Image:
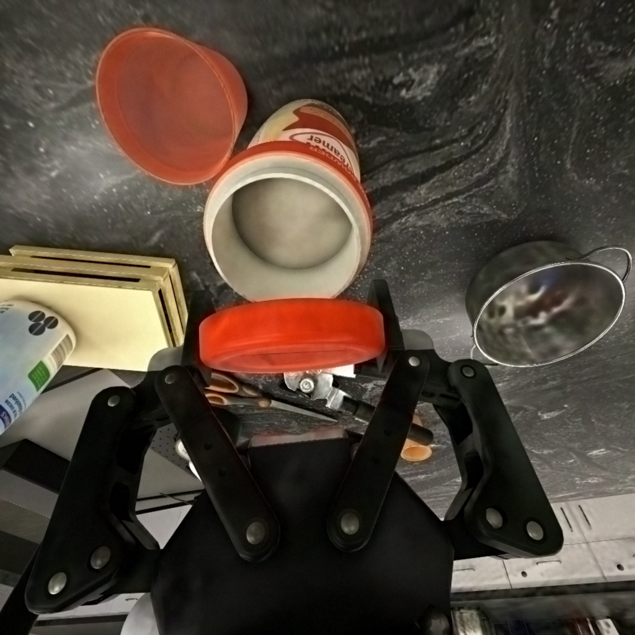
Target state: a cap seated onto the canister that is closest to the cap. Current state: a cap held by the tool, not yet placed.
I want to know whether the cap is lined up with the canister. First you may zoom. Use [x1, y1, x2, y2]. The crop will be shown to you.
[100, 80, 470, 450]
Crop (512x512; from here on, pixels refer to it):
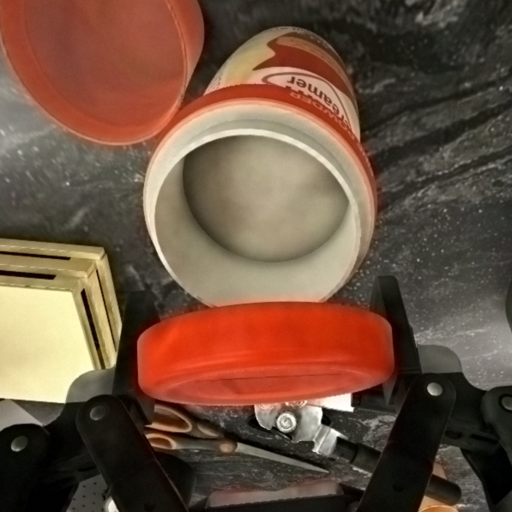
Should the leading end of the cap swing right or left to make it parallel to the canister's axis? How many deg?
12° right
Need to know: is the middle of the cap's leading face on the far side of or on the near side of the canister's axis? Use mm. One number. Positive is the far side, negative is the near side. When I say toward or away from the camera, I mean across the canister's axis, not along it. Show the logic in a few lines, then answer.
Leading end at (267, 342), canister at (255, 238)
Gap along the axis ≈ 21.7 mm
Pushed straight on, it lands at (273, 299)
Its miss has a component of 56.8 px to the far side
Scale that way ≈ 2.61 px/mm
Offset = 56.8 / 2.61 = 21.8 mm
Final answer: 21.8
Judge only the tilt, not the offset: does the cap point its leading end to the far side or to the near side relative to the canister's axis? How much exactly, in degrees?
33° to the near side
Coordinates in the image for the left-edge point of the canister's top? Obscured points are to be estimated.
(148, 217)
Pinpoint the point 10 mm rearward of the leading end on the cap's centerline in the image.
(269, 375)
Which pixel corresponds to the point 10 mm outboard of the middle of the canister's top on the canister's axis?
(251, 255)
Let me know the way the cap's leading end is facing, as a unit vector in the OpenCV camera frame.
[-0.07, -0.96, 0.27]
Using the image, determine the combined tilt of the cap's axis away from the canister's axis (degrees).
35
